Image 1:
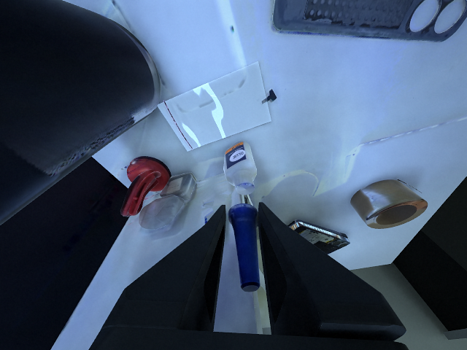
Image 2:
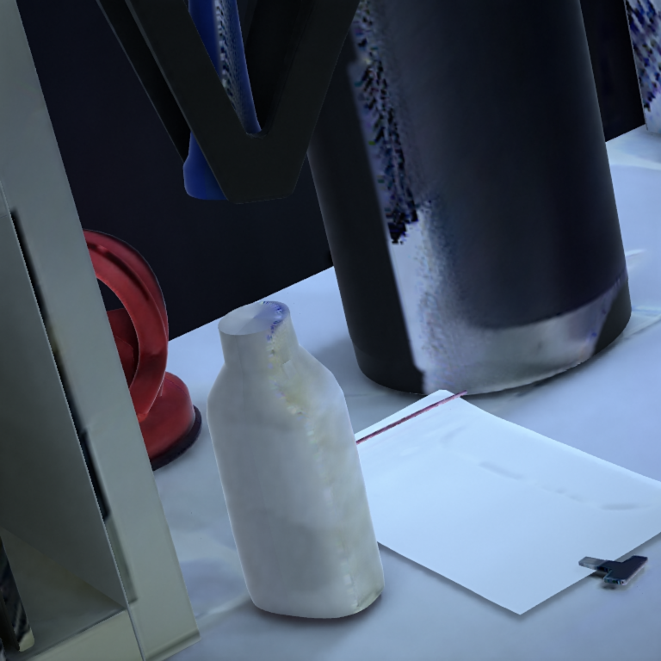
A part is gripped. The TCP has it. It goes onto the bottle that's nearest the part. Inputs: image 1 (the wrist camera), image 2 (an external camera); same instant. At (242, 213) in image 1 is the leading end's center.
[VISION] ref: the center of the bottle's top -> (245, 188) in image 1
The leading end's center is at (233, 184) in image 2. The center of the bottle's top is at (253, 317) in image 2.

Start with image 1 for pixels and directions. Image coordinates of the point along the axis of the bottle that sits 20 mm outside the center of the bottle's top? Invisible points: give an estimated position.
(247, 205)

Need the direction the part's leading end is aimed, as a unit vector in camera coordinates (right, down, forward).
[-0.03, -0.55, 0.84]

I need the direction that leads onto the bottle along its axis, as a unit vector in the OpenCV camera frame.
[-0.04, -0.63, 0.78]

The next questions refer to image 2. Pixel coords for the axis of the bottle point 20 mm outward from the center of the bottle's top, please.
(232, 236)

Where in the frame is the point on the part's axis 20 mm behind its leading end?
(220, 98)

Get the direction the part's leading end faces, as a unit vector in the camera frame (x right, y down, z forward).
[0.13, 0.93, 0.35]

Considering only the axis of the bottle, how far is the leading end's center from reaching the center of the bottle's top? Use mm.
30.0 mm

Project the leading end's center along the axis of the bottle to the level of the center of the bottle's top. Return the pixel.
(264, 305)

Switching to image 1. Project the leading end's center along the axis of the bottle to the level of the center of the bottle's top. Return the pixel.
(239, 186)

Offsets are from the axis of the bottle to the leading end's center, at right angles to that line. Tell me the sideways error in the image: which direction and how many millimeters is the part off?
Left, 4.7 mm

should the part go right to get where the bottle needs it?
yes

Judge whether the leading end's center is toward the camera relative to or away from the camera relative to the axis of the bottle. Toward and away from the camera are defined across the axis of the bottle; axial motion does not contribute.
Toward

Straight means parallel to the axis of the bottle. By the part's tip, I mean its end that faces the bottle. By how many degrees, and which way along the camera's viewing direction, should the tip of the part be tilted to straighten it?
6° toward the camera

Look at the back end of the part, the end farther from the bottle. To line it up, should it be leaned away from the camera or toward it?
Away

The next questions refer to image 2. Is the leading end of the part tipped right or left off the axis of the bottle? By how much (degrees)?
6 deg left
